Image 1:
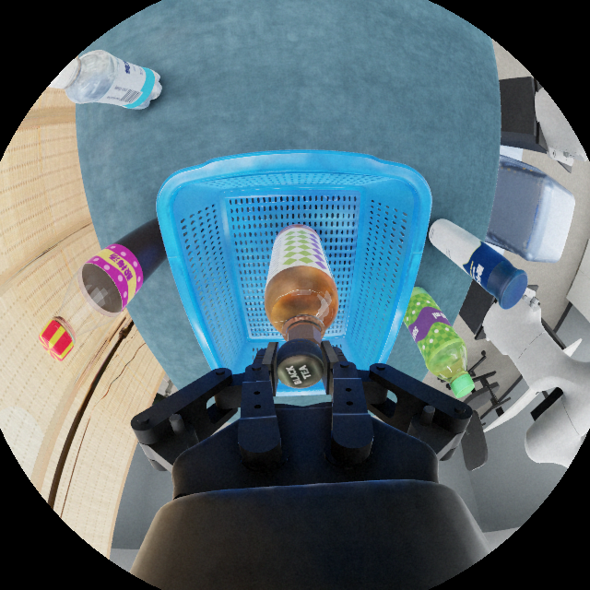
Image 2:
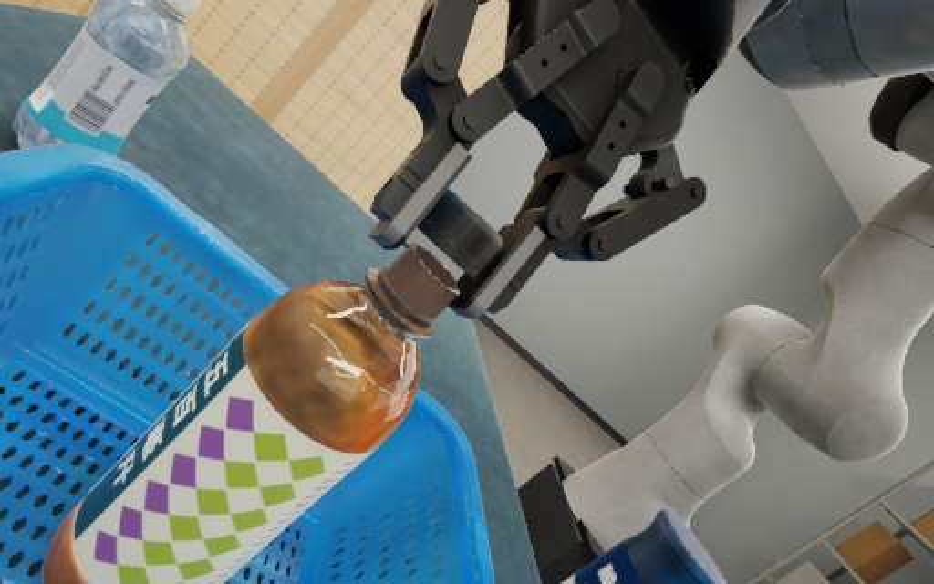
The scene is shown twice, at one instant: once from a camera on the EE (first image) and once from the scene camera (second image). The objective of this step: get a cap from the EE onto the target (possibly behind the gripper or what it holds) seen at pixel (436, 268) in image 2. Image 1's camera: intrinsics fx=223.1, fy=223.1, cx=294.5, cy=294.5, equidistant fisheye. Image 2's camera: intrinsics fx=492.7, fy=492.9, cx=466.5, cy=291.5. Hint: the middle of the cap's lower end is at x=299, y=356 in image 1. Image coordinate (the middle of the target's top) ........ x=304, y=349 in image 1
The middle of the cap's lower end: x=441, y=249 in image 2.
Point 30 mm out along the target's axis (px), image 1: x=306, y=387
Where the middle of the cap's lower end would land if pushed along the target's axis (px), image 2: x=429, y=261
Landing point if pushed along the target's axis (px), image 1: x=299, y=350
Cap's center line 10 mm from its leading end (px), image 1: x=299, y=366
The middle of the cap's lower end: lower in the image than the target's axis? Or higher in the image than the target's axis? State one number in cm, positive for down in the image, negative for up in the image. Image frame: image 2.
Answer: -0.3
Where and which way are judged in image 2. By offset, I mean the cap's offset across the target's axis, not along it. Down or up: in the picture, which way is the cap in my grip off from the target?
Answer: up
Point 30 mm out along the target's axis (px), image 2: x=500, y=206
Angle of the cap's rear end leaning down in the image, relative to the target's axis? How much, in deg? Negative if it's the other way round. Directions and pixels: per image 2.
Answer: -3.4
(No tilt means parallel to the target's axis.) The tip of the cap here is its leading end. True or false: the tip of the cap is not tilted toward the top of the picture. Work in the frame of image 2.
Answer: True
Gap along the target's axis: 0.6 cm
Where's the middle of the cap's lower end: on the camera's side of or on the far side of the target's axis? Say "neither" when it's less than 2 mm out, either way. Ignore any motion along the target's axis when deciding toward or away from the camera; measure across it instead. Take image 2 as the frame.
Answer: neither
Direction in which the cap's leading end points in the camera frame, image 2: [-0.68, 0.74, 0.02]
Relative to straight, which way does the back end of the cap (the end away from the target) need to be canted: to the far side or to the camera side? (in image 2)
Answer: Camera side
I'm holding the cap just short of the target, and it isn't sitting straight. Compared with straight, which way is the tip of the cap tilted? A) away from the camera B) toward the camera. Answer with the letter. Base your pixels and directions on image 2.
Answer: B
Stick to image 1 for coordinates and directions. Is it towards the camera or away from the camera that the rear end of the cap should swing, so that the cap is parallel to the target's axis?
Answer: Away
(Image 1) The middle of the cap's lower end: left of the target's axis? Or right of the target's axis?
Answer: Left
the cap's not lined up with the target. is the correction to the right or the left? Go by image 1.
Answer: to the right
